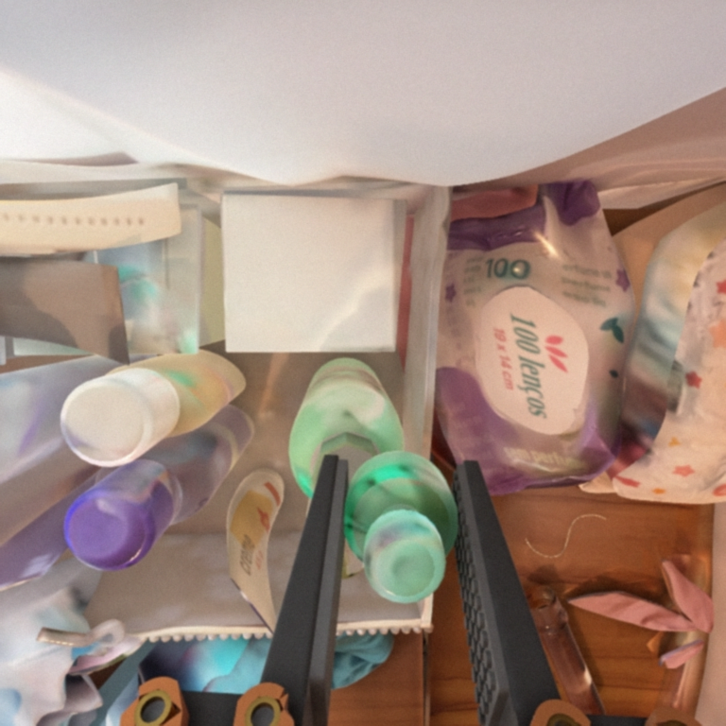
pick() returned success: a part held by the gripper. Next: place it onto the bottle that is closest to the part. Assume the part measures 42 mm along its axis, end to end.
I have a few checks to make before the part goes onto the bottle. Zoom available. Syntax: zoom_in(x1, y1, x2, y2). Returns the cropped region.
zoom_in(260, 390, 480, 610)
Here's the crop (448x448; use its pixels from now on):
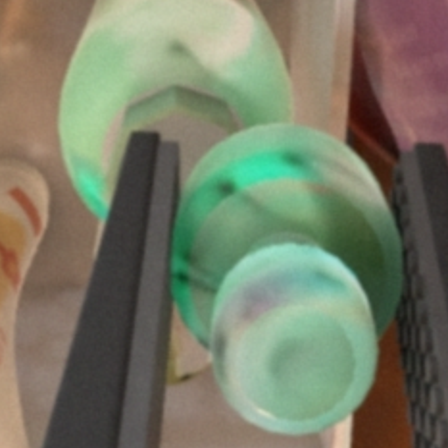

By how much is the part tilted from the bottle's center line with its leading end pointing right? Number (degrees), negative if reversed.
+4

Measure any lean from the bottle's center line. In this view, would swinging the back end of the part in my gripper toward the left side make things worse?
Yes

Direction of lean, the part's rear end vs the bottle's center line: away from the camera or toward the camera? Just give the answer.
toward

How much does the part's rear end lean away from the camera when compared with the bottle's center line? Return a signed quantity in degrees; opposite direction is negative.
-4

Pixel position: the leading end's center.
(281, 227)

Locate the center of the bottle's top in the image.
(180, 177)

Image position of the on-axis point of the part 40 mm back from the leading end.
(294, 354)

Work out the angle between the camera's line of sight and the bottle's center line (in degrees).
21°

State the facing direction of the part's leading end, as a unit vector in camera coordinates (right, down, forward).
[0.04, -0.07, 1.00]

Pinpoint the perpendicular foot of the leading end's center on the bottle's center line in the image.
(183, 243)

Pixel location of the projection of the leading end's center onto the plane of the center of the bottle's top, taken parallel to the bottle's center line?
(263, 163)
